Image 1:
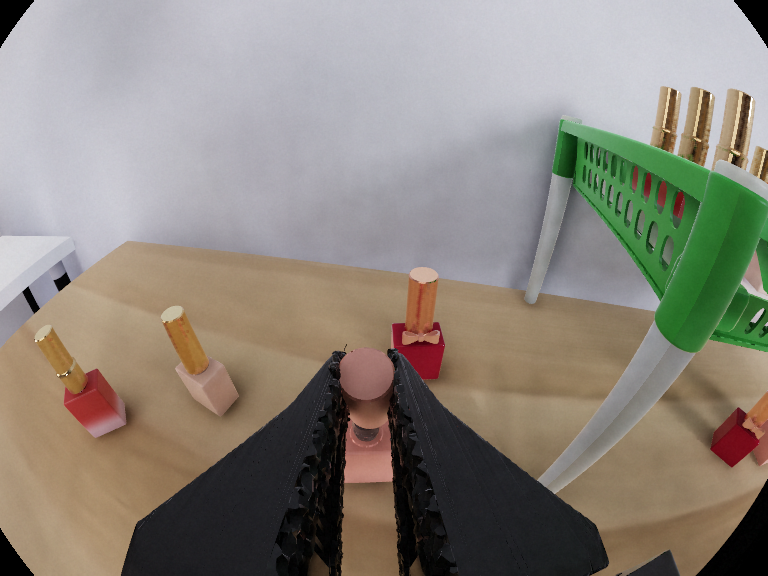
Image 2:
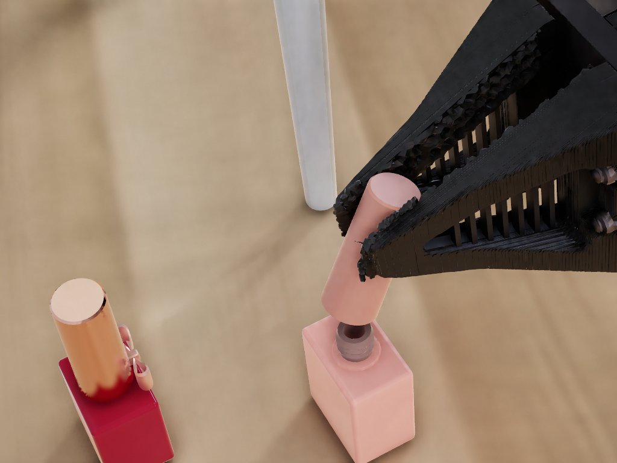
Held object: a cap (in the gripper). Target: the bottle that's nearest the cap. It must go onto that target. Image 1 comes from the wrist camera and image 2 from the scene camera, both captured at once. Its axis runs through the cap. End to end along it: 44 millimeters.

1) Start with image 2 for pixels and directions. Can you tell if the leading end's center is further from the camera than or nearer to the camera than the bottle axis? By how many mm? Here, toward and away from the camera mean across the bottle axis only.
further, 2 mm
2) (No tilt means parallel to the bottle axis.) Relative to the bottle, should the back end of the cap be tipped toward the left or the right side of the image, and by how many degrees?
Toward the left side, 20.0 degrees
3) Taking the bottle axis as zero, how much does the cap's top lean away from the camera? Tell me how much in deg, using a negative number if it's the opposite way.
9.0
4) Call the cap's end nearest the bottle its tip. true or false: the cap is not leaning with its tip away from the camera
true
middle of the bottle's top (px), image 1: (365, 420)
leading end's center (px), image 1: (369, 407)
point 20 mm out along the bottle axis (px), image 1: (363, 392)
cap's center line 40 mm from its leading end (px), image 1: (366, 377)
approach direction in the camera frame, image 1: [-0.01, 0.82, 0.57]
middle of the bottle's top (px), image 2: (354, 329)
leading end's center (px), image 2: (349, 303)
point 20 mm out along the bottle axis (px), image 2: (350, 289)
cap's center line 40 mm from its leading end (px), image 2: (391, 200)
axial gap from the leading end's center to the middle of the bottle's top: 10 mm
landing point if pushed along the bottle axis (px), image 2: (351, 324)
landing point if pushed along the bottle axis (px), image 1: (370, 420)
